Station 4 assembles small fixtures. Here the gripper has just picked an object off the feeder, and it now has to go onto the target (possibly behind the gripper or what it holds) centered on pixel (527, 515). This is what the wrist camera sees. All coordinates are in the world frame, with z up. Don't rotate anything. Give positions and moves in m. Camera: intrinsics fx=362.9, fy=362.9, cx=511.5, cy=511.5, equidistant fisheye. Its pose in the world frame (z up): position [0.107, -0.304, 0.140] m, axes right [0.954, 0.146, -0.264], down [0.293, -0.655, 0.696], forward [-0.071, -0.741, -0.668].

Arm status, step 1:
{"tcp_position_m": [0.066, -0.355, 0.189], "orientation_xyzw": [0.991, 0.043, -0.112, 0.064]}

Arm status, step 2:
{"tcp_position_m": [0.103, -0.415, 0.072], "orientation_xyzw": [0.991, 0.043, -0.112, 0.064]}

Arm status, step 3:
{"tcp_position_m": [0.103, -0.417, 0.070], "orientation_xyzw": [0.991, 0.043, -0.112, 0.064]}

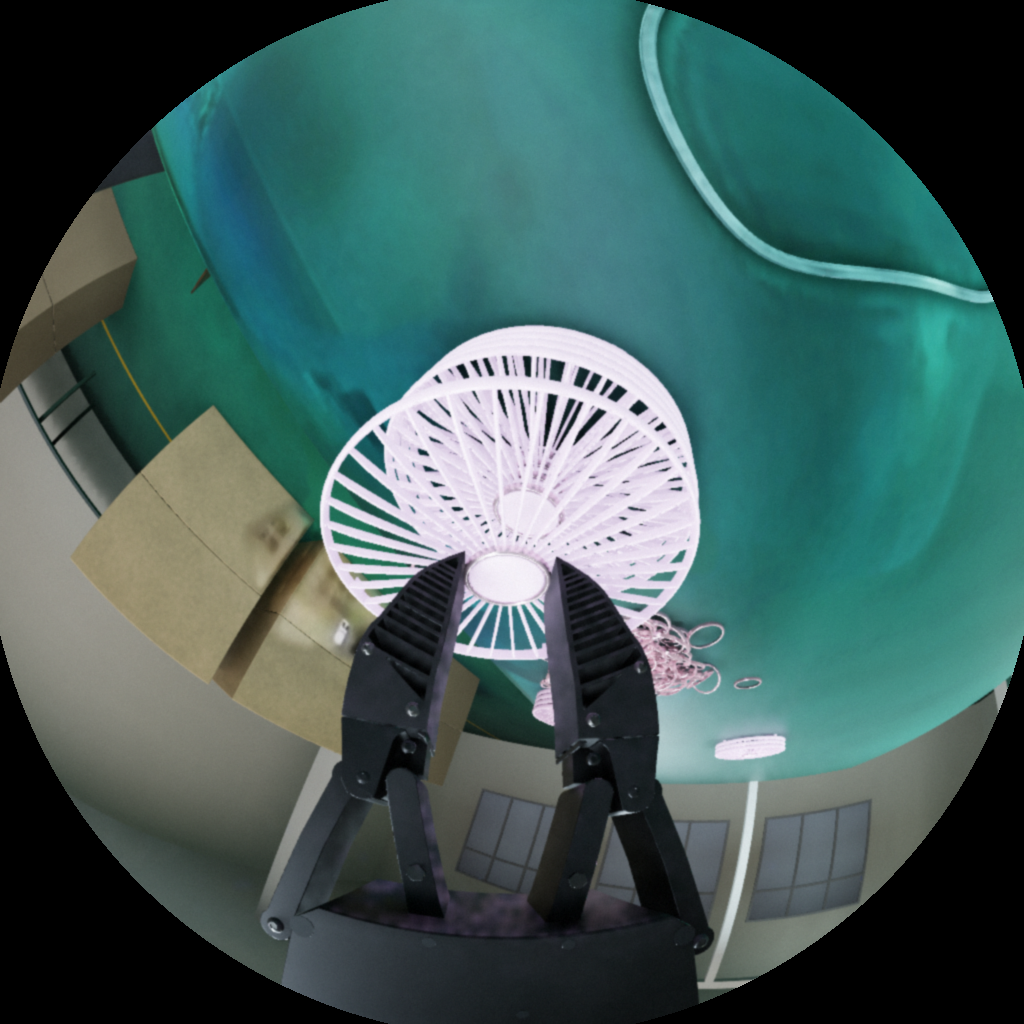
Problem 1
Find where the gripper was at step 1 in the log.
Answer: [0.066, -0.355, 0.189]
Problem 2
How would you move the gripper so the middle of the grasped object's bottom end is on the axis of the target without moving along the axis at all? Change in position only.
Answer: [0.002, -0.002, 0.000]
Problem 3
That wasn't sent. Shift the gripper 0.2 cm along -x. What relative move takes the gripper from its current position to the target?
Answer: [-0.002, 0.000, 0.000]
